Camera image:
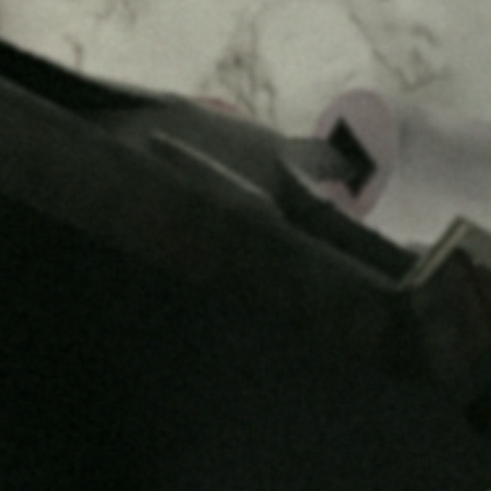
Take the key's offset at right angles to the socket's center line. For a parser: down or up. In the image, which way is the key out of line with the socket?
down
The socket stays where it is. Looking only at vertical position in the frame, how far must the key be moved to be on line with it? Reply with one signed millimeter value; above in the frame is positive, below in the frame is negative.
+0.8 mm
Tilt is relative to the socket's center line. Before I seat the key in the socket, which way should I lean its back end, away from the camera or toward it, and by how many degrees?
Away from the camera, by 21.6 degrees.
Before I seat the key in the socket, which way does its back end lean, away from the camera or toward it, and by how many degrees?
Toward the camera, by 21.6 degrees.
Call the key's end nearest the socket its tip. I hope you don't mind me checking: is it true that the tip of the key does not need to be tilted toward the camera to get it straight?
No
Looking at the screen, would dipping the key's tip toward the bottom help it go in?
Yes
